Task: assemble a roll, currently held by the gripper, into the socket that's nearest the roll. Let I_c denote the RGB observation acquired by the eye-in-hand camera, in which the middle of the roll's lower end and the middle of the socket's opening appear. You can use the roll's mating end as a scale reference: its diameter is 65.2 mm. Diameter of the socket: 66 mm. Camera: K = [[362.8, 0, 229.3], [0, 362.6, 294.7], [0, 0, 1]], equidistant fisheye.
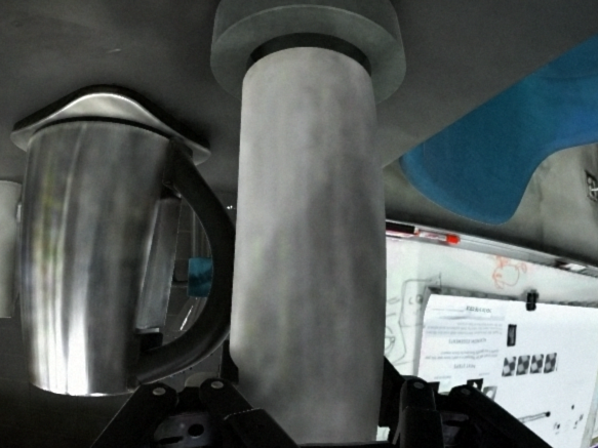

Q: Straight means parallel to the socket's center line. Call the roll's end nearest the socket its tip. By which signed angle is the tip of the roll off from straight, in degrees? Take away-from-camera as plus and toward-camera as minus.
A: +4°
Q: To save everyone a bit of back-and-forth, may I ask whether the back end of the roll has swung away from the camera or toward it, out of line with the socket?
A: Toward
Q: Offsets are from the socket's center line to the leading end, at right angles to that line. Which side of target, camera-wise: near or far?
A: Near.
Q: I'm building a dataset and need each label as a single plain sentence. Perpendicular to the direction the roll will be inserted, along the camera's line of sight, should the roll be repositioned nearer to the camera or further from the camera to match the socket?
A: It should be repositioned further from the camera.
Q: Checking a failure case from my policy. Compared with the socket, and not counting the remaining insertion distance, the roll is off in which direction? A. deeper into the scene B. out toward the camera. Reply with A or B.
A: B
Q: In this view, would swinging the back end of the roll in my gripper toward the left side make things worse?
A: No
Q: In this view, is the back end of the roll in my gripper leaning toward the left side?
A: No
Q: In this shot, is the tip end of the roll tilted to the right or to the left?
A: It's tilted to the left.
